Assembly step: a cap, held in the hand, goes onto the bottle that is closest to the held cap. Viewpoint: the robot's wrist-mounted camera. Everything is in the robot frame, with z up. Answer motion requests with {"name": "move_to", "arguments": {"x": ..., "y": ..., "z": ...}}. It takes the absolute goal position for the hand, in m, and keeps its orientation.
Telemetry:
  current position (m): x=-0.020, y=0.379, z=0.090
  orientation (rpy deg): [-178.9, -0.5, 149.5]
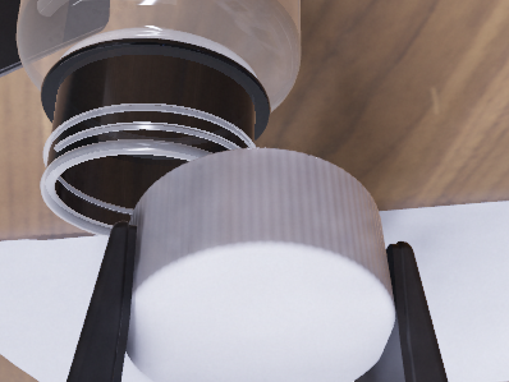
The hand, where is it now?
x=-0.020, y=0.379, z=0.090
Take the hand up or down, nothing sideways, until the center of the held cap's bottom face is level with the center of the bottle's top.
{"name": "move_to", "arguments": {"x": -0.020, "y": 0.379, "z": 0.083}}
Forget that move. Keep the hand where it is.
{"name": "move_to", "arguments": {"x": -0.020, "y": 0.379, "z": 0.090}}
